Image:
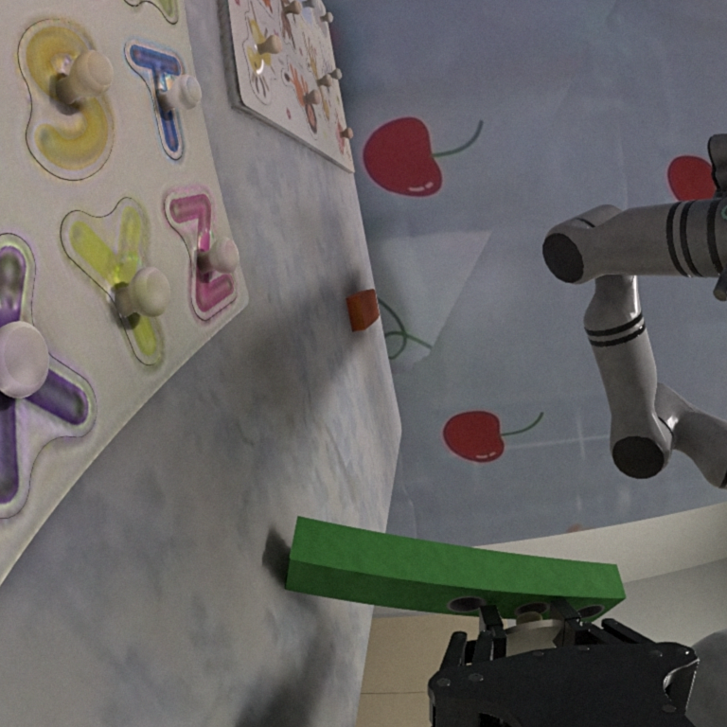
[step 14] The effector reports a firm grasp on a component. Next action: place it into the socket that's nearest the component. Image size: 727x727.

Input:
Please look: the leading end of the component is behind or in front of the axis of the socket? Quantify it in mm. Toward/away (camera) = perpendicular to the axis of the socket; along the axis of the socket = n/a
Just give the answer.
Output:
2 mm in front
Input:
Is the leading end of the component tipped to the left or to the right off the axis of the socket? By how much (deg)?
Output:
0°
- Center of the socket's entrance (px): [532, 609]
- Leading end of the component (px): [527, 614]
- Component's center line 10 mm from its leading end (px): [530, 633]
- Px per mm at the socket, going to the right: 2.1
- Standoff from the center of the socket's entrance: 3 mm
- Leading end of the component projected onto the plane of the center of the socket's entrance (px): [527, 609]
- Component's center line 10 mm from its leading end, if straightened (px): [530, 633]
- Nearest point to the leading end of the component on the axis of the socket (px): [532, 614]
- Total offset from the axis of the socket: 3 mm
